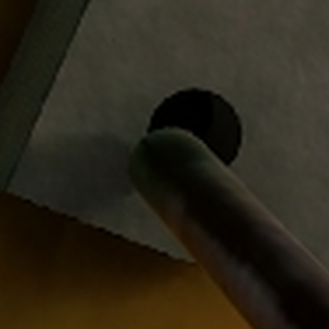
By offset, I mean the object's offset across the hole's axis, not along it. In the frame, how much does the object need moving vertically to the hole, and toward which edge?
2 mm, toward the top edge
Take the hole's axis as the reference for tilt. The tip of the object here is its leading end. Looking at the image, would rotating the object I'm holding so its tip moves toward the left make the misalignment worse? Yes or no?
Yes
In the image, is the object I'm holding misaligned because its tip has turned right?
No
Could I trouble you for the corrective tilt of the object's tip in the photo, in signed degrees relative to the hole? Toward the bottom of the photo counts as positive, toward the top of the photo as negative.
+10°
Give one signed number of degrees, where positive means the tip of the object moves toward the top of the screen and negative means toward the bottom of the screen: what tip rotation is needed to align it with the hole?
-10
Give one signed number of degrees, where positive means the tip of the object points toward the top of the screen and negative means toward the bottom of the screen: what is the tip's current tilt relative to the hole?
10
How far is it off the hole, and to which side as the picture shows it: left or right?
5 mm to the left
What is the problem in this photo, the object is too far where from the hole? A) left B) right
A
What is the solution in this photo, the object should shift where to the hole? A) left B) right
B
